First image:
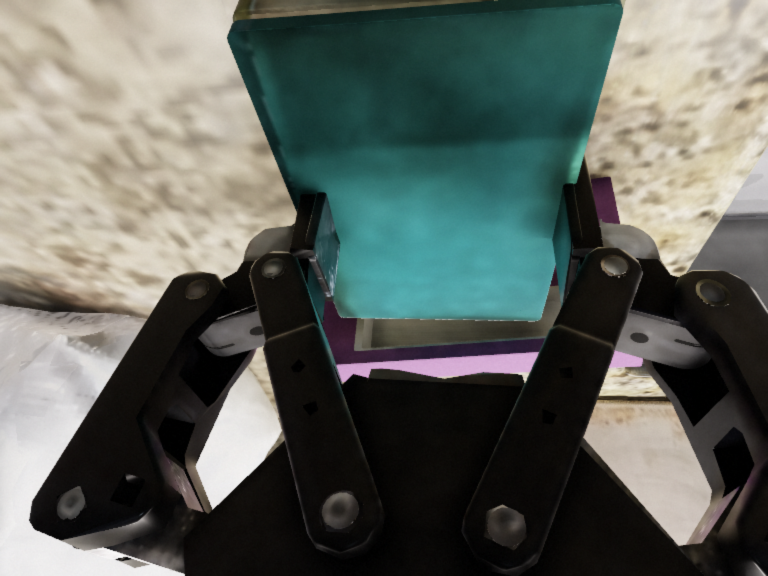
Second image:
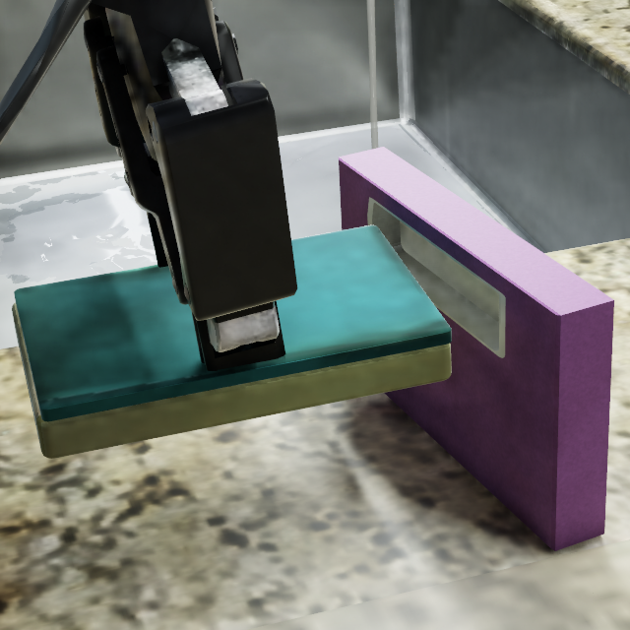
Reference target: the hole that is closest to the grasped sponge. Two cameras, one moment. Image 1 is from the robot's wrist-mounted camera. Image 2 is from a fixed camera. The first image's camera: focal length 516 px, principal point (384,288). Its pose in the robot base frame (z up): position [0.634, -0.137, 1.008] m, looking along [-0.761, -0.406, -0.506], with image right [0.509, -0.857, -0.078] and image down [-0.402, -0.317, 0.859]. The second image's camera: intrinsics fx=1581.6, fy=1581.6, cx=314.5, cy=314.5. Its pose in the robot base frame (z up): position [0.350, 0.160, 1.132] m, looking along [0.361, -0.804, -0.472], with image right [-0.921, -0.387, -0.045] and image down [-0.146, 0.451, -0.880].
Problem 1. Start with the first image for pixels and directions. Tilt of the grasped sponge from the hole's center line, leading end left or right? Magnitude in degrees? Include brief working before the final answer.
Leading end at (439,301)
50 mm back along its center line: (433,214)
If it were straight, that would be at (402,220)
The difference has a component of 30.4 px right
At about 3.38 px/mm, that's 30.4 / 3.38 = 9.0 mm
Its tail end leans asin(9.0 / 50) = 10° that way, so its leading end points left
Answer: Left, 10°

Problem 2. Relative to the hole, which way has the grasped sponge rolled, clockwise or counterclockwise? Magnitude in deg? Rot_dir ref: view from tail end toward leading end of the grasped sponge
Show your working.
Across its leading end, its midline runs from (343,300) to (541,302)
Matched to the hole, that would run from (342,301) to (541,300)
So it's rolled about 1° clockwise
Answer: Clockwise, 1°

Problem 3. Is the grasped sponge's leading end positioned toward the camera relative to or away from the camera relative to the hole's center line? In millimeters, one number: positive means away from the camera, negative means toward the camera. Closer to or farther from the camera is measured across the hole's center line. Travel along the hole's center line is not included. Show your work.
The first image: leading end at (439,301), hole at (458,319)
The second image: leading end at (412,296), hole at (431,272)
Let g be the gap along the axis, d the offset away from the first image's camera, and s the offset to the right in the first image
s ≈ -3.8 mm
In the first image it looks 8.9 mm out along the axis: 0.49 g + 0.87 d + 0.02 s = 8.9
In the second image it looks 7.3 mm out along the axis: 0.9 g + 0.07 d + 0.43 s = 7.3
Solving: g = 9.5 mm, d = 4.9 mm
Answer: 4.9

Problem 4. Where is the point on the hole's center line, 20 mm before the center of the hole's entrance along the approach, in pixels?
(447,293)

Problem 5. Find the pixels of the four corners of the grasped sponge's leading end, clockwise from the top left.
(345,282), (539,283), (542,322), (340,318)

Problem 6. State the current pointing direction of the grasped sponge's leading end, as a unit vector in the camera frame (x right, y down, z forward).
[0.12, 0.53, 0.84]

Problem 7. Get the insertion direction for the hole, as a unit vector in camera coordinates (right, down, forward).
[0.31, 0.50, 0.81]

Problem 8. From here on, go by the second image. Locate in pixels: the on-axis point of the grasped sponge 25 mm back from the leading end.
(332,311)

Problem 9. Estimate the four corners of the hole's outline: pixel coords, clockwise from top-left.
(371,199), (499,293), (499,354), (373,254)

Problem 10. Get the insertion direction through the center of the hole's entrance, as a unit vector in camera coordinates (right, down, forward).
[0.90, -0.24, 0.36]

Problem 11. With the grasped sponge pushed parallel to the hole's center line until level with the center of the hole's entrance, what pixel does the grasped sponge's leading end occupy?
(440,289)

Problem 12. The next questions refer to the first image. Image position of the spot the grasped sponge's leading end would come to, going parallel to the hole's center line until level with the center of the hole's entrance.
(444,312)
